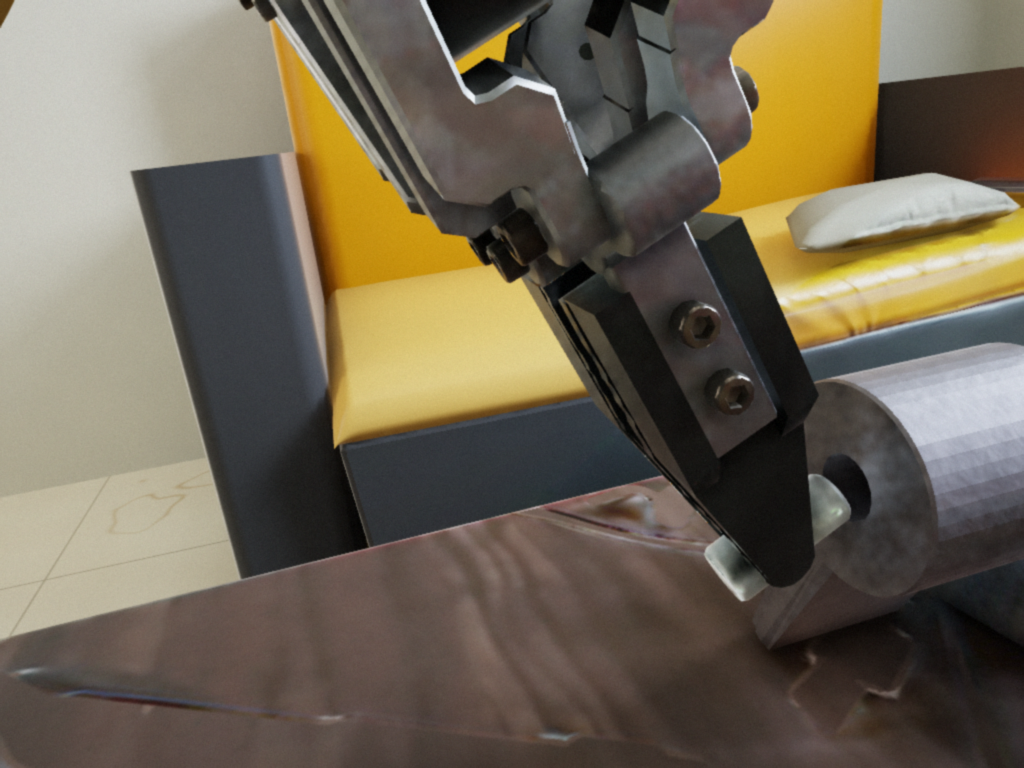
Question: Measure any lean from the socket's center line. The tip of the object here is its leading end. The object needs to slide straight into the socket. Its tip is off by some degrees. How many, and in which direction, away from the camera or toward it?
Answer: 17 degrees, toward the camera.

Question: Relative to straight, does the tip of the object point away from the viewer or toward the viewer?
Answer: toward

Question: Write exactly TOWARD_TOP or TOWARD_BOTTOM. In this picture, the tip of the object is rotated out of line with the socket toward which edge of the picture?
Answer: TOWARD_TOP
